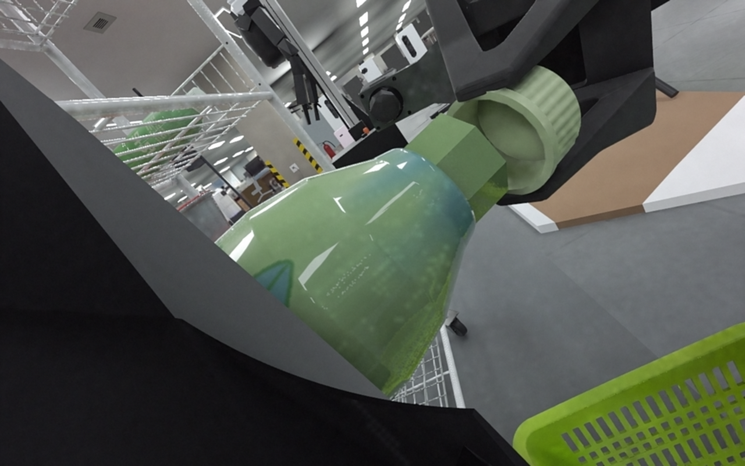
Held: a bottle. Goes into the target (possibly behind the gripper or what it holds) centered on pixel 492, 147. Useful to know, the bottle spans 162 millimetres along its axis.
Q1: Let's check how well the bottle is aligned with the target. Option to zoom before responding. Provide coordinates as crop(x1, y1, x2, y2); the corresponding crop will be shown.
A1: crop(280, 10, 640, 370)
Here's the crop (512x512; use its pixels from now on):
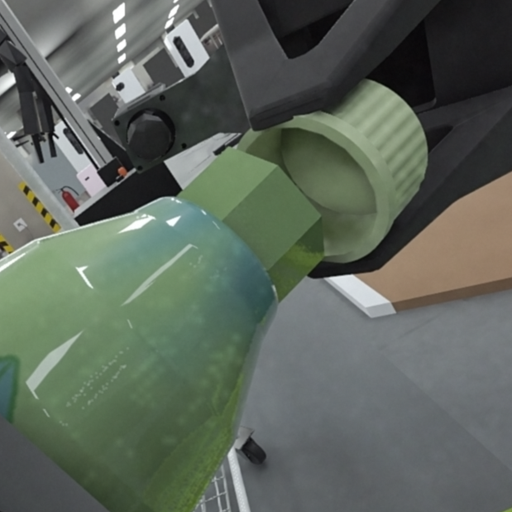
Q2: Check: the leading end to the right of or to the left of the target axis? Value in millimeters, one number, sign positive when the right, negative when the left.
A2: -3
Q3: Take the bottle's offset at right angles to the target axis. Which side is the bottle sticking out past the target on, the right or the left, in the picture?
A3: left
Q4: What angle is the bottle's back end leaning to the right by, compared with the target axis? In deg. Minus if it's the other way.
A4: -1
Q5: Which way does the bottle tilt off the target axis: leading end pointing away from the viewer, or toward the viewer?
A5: Toward
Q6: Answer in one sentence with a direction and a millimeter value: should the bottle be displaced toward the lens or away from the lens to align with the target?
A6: It should be displaced 2 mm away from the lens.
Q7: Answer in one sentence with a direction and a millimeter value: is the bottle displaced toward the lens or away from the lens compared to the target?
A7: It is displaced 2 mm toward the lens.
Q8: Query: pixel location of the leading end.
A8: (264,208)
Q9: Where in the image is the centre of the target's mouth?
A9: (302,196)
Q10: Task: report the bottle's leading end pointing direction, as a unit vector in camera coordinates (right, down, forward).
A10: [0.71, -0.70, 0.11]
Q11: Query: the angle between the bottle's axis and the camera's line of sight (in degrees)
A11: 64
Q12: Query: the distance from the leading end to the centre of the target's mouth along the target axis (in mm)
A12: 10
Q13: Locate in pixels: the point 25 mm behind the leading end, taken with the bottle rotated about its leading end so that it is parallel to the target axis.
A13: (174,300)
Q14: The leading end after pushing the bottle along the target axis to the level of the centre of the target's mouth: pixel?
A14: (294,178)
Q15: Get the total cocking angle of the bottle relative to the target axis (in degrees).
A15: 12
